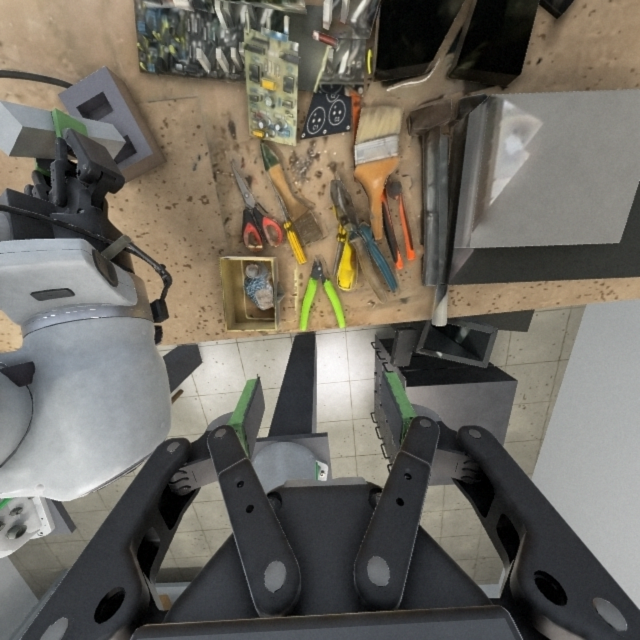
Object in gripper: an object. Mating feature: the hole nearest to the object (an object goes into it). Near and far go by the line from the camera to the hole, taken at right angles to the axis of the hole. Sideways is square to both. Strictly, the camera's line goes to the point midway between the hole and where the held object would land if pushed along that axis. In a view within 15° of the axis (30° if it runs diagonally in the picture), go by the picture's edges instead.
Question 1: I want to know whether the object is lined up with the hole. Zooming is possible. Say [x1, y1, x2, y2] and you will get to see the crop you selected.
[0, 0, 240, 240]
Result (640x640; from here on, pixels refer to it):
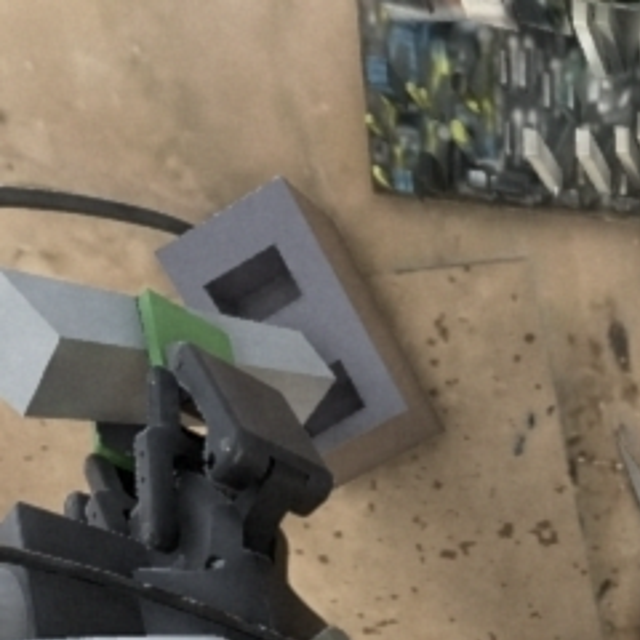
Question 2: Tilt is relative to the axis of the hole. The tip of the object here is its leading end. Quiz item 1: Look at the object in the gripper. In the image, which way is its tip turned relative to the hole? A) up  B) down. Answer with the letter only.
A
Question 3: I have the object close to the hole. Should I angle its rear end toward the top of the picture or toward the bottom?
Top
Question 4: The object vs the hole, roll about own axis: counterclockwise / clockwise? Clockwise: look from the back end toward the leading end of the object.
counterclockwise
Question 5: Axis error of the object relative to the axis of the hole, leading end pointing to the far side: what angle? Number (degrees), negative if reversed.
-1
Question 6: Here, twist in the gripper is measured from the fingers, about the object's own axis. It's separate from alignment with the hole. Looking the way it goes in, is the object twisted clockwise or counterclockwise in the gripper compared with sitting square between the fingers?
It's twisted counterclockwise in the gripper.
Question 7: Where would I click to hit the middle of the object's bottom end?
(297, 385)
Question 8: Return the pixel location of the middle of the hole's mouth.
(319, 403)
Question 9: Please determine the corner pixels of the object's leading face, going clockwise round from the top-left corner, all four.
(299, 331), (338, 379), (295, 434), (257, 389)
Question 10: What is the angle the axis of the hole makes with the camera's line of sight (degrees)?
39°
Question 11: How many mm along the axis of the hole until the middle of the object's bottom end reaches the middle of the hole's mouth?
11.1 mm
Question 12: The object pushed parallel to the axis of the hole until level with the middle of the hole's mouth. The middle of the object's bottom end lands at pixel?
(316, 394)
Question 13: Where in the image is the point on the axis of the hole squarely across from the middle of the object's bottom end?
(300, 394)
